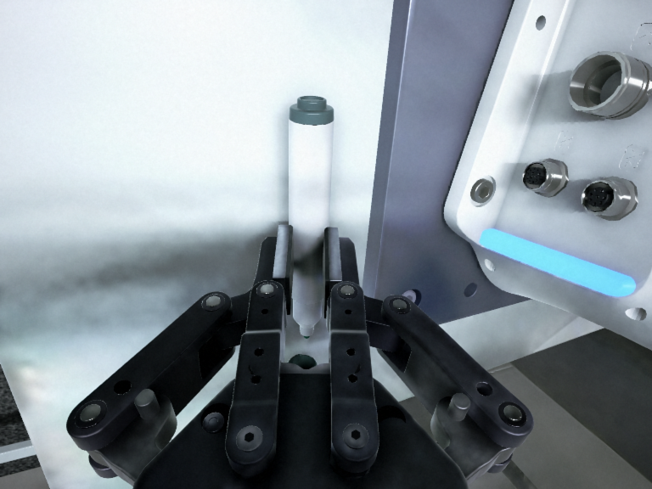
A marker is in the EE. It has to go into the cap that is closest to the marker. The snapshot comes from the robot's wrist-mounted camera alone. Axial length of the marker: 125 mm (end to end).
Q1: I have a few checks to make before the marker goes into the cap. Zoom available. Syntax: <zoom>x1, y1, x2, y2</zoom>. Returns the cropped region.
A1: <zoom>240, 290, 340, 390</zoom>
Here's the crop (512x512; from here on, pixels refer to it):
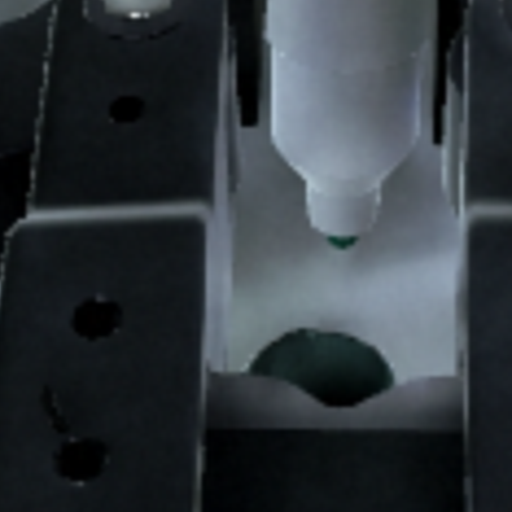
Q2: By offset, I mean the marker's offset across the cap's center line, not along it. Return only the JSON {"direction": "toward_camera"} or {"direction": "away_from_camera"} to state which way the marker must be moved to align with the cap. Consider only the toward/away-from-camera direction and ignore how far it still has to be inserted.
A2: {"direction": "toward_camera"}
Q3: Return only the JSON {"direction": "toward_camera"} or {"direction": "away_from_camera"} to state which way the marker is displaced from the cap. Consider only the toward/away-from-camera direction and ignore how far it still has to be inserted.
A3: {"direction": "away_from_camera"}
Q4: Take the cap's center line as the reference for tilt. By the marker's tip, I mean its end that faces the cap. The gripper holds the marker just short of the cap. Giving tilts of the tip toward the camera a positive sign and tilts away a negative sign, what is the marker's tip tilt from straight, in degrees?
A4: -6°
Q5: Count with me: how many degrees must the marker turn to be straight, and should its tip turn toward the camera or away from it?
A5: 6 degrees, toward the camera.
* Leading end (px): (342, 243)
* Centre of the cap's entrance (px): (318, 381)
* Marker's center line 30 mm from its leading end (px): (347, 19)
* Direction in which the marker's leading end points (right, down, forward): [-0.04, 0.85, 0.52]
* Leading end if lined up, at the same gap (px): (320, 257)
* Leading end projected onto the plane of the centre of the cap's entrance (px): (340, 366)
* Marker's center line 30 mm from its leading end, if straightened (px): (346, 1)
